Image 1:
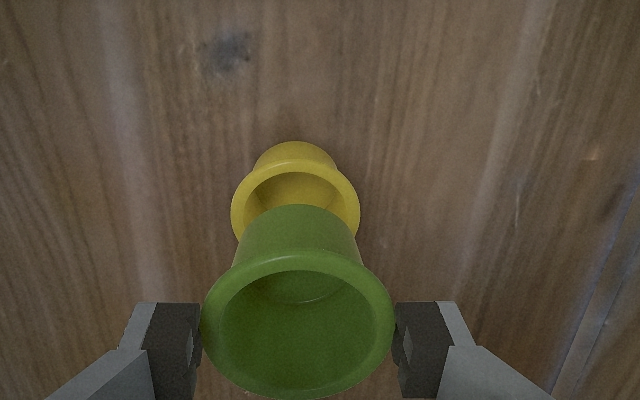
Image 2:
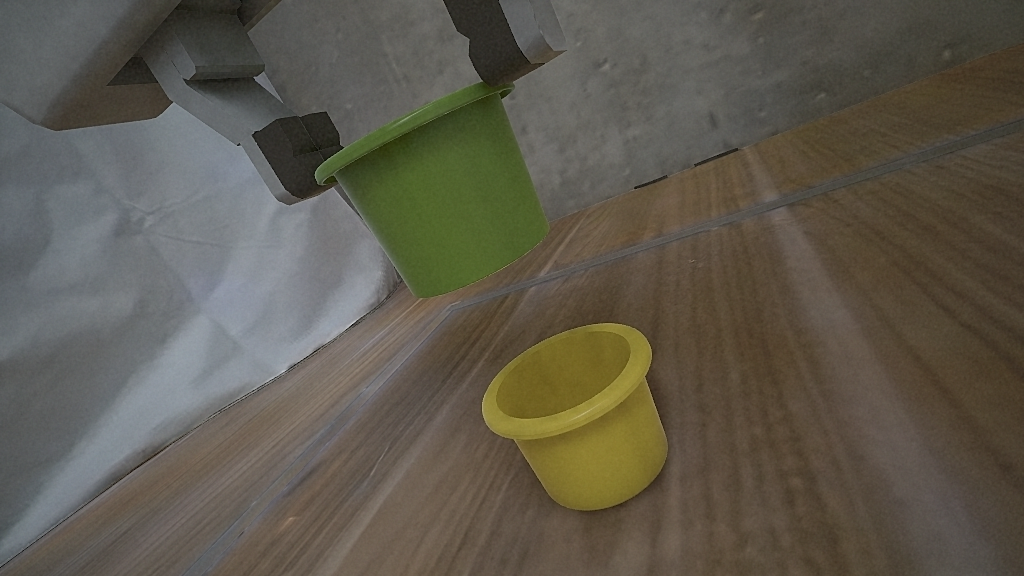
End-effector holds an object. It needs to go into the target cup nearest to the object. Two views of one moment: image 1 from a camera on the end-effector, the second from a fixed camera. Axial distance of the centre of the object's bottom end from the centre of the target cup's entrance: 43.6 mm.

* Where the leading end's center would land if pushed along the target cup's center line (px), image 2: [549, 395]
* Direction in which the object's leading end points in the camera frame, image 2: [0.43, 0.86, 0.29]
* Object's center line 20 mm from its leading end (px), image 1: [298, 295]
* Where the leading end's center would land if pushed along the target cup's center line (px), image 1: [296, 192]
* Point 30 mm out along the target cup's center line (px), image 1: [296, 262]
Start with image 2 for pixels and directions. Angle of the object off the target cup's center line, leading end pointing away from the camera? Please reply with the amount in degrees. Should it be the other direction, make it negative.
1
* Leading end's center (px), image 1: [297, 255]
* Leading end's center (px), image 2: [481, 259]
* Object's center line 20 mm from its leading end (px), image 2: [445, 189]
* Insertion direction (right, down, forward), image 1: [-0.05, -0.49, 0.87]
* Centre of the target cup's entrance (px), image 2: [560, 369]
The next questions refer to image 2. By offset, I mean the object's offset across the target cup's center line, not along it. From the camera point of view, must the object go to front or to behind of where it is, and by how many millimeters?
To behind, 11.4 mm
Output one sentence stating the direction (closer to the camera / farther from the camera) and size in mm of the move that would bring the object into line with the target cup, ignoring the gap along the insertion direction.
Move it 11.4 mm farther from the camera.
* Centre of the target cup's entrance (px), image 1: [295, 219]
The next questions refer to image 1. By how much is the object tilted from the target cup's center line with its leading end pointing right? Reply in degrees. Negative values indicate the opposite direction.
0
